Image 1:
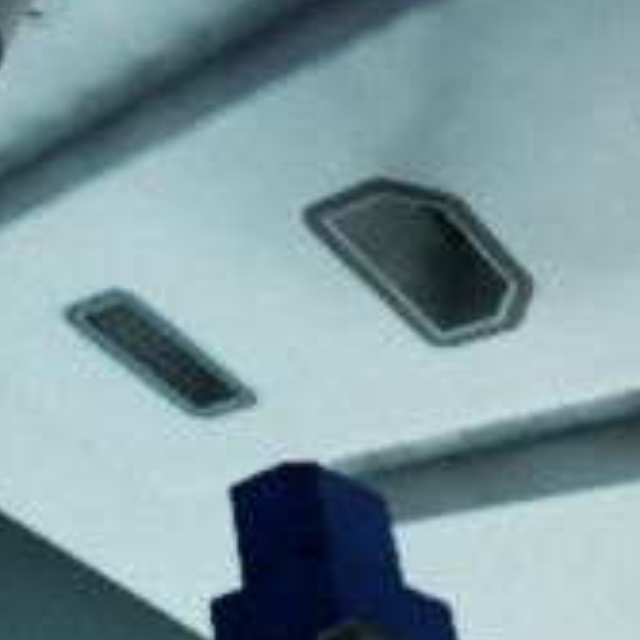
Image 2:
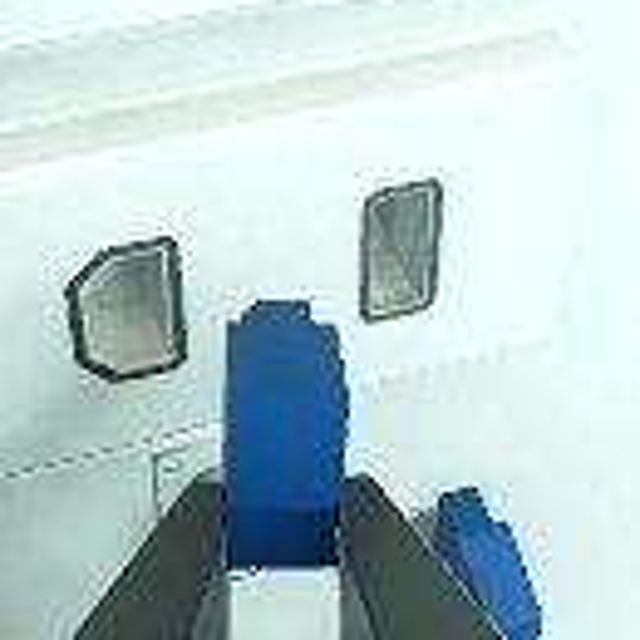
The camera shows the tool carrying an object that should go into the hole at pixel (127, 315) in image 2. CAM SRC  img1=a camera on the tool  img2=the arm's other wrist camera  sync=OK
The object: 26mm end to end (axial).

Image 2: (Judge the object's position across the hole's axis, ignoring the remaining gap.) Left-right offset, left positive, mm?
-14 mm

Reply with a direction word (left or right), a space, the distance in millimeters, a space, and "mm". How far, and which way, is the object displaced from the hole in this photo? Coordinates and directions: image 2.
right 14 mm

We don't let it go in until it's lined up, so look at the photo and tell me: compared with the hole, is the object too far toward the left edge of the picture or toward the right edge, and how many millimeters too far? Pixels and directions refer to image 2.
Toward the right edge, 14 mm

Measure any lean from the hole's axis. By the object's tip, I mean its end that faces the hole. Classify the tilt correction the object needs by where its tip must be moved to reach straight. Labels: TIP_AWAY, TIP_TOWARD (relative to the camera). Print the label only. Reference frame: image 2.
TIP_TOWARD

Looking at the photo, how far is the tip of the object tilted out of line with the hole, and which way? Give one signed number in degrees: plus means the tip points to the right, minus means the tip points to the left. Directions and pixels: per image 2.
10°

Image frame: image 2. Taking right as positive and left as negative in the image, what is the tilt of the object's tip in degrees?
10°

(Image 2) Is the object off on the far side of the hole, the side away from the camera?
No

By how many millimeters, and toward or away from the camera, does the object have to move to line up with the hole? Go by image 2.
2 mm away from the camera.

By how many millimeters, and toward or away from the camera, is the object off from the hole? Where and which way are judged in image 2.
2 mm toward the camera.
